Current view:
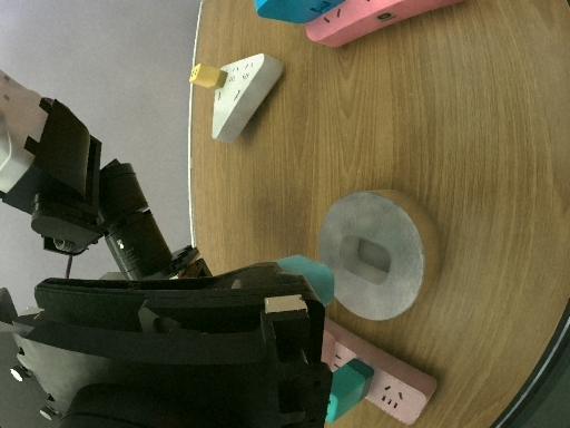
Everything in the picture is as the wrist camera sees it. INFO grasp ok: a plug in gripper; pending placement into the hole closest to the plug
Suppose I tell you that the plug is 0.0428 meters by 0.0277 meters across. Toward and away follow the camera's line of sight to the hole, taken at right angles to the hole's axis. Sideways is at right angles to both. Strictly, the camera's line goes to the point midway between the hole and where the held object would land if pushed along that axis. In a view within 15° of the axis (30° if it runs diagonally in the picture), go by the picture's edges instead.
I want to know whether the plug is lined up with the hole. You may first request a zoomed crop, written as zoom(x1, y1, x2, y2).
zoom(280, 190, 410, 320)
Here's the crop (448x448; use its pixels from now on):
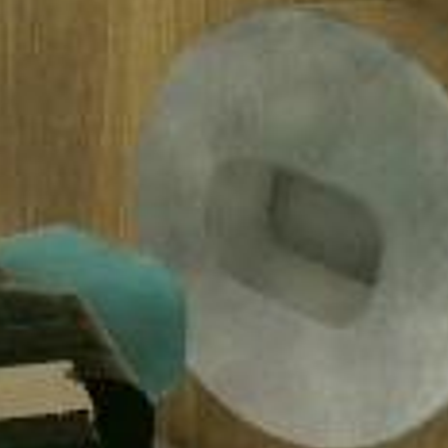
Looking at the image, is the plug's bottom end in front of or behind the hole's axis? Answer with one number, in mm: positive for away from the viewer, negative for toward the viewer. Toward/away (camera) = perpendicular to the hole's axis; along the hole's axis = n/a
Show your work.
Leading end at x=168, y=285, hole at x=286, y=238
Gap along the axis ≈ 14.6 mm
Pushed straight in, it lands at x=214, y=268
Its miss has a component of 77.3 px away from the viewer
Scale that way ≈ 3.53 px/mm
Offset = 77.3 / 3.53 = 21.9 mm
Answer: 21.9
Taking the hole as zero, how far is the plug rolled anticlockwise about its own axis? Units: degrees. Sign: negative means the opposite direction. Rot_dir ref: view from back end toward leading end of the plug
6
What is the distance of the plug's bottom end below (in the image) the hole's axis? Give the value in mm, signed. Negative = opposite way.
0.3
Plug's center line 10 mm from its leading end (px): x=132, y=298
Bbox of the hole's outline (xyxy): [204, 152, 382, 326]
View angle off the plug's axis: 49°
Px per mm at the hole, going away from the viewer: 3.8
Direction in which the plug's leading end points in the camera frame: [0.82, -0.11, 0.56]
